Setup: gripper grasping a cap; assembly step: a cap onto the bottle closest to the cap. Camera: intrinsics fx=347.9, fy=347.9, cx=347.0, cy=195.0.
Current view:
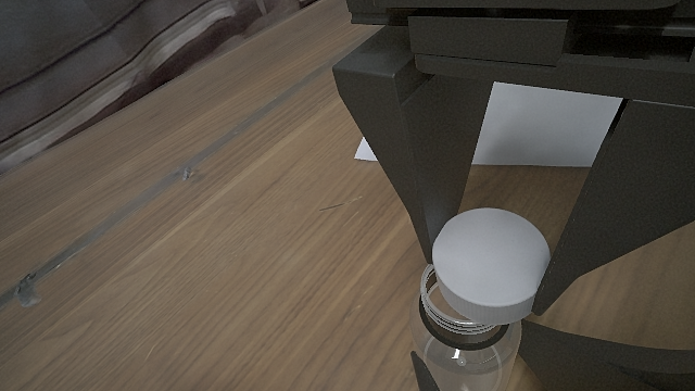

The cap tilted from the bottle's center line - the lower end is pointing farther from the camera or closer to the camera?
farther
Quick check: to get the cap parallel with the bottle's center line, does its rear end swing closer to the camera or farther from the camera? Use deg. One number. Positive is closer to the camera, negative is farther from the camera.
-8
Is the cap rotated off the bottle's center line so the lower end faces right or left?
right
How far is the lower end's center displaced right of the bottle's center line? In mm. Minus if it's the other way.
9
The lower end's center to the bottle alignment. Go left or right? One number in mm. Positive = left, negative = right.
9
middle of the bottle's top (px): (463, 284)
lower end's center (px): (489, 277)
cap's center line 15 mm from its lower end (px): (489, 258)
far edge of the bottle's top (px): (467, 249)
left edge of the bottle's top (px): (420, 277)
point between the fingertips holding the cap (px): (482, 273)
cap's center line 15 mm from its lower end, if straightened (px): (492, 253)
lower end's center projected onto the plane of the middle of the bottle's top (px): (488, 284)
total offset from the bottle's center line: 9 mm
